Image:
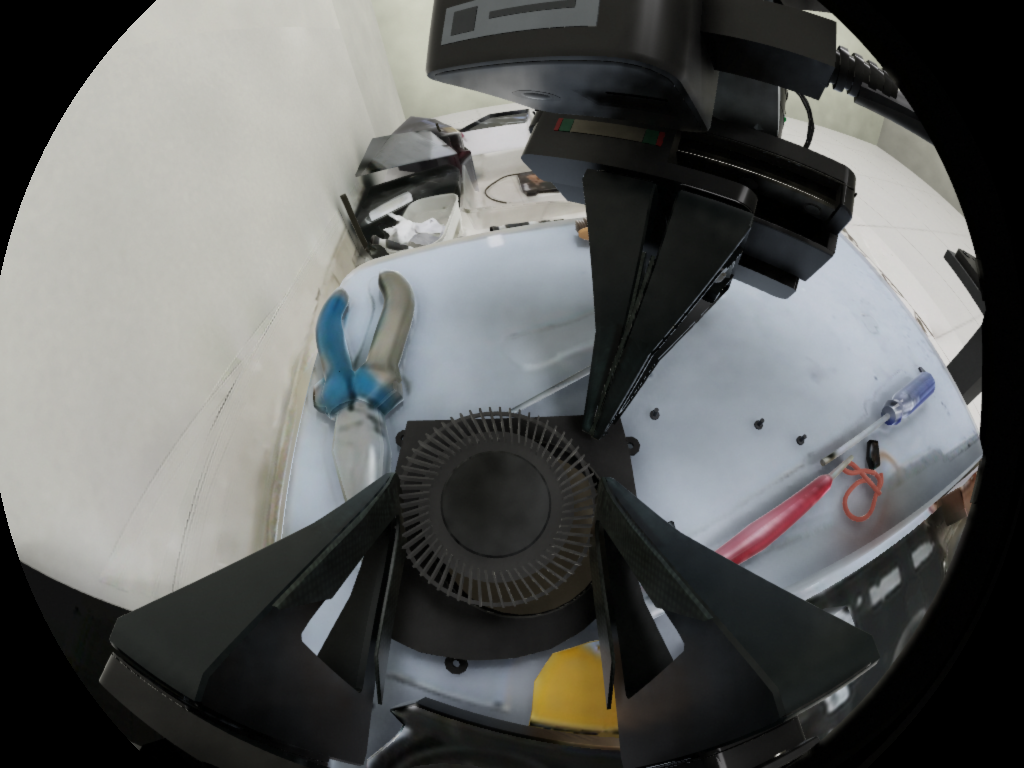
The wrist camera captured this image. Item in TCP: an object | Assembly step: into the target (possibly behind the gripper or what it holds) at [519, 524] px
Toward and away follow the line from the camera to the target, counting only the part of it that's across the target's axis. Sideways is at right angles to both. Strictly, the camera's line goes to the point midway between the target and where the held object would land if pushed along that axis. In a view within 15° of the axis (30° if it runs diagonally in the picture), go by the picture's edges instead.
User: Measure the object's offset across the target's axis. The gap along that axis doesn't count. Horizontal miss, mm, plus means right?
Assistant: -2.9 mm

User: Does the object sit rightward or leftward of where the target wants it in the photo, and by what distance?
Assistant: Leftward, 2.9 mm

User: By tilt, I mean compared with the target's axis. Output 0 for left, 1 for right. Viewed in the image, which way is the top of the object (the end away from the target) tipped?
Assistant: 1

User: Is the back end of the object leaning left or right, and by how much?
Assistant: Right, 4.4°

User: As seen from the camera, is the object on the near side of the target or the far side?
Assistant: far

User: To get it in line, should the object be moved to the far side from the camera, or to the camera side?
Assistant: To the camera side, 4.7 mm.

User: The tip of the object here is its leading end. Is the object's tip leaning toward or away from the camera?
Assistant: It's leaning away from the camera.

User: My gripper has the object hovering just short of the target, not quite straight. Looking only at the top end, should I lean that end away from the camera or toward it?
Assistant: Away from the camera.
